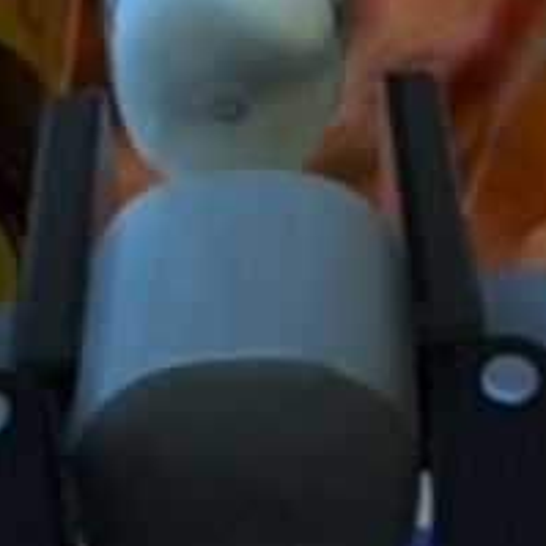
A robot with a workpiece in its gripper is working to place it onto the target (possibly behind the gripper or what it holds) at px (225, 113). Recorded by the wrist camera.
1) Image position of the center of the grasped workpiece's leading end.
(251, 321)
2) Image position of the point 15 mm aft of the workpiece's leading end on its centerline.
(249, 453)
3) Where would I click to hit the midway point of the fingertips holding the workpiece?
(248, 140)
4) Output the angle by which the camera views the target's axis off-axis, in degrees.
44
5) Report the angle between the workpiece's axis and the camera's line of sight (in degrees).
52
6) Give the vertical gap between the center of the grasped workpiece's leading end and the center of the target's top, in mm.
32
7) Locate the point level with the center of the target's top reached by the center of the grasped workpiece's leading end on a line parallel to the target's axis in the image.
(250, 102)
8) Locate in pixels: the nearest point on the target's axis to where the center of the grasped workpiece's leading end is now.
(222, 333)
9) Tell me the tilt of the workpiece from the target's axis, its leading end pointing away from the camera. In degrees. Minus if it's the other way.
-1
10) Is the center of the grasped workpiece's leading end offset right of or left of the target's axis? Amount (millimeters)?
3 mm right
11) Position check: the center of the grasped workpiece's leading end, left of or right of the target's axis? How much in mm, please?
3 mm right
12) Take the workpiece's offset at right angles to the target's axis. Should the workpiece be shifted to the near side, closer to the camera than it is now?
No
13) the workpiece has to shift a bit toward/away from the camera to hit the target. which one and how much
away, 2 mm
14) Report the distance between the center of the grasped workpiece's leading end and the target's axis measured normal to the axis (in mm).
3
